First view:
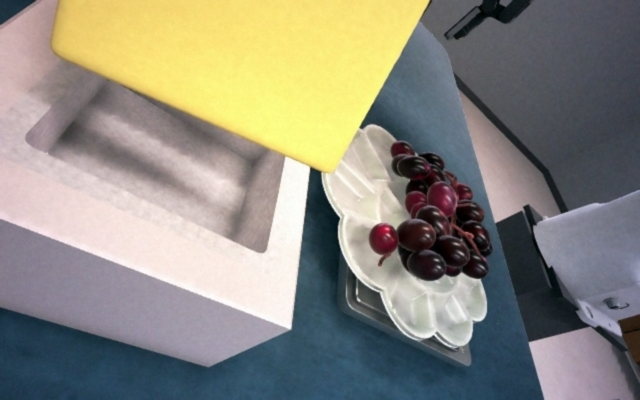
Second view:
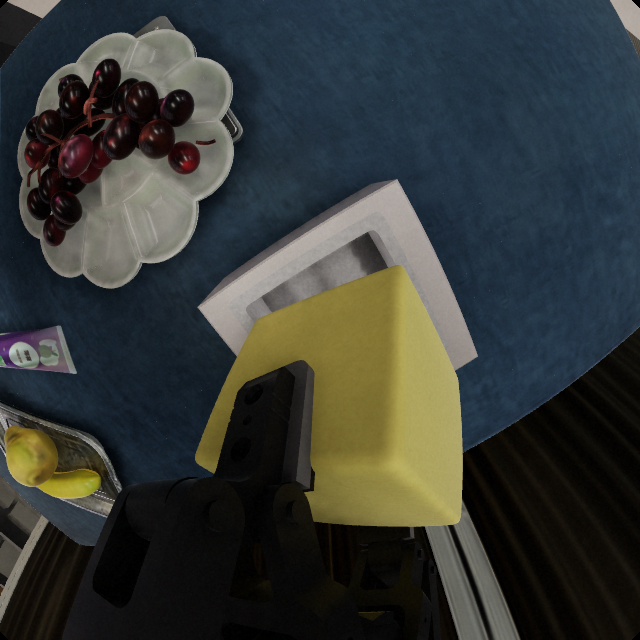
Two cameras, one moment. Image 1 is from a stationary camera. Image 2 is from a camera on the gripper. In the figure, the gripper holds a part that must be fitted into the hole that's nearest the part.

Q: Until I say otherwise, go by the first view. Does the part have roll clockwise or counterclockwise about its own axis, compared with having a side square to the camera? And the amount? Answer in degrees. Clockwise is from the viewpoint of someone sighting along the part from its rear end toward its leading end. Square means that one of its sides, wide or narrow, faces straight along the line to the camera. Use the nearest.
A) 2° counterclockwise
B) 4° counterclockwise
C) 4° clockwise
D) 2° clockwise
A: A
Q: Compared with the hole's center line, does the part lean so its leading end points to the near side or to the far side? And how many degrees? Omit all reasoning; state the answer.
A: 23° to the near side
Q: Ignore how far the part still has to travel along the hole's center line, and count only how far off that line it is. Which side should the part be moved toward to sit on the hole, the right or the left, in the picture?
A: right
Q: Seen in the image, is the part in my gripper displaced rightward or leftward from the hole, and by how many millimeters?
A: Leftward, 1.5 mm
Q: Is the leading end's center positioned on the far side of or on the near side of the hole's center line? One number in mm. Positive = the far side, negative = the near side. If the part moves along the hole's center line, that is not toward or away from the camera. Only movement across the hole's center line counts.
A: -3.4
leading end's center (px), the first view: (218, 93)
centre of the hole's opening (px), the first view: (197, 130)
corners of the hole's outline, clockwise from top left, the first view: (135, 17), (291, 124), (266, 257), (19, 141)
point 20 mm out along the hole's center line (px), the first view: (223, 95)
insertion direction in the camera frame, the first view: [-0.64, 0.48, 0.60]
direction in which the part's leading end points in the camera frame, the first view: [-0.47, 0.81, 0.35]
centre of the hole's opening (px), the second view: (346, 329)
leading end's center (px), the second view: (361, 349)
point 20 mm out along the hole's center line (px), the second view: (352, 347)
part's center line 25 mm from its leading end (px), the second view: (352, 395)
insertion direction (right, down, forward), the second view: [-0.04, -0.38, 0.92]
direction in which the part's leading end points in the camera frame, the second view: [0.21, -0.68, 0.70]
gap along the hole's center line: 21.7 mm
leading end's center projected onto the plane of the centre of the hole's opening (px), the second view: (354, 329)
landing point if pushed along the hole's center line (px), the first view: (189, 133)
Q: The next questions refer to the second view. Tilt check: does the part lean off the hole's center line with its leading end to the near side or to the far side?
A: near side
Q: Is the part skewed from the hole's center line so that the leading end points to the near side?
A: yes
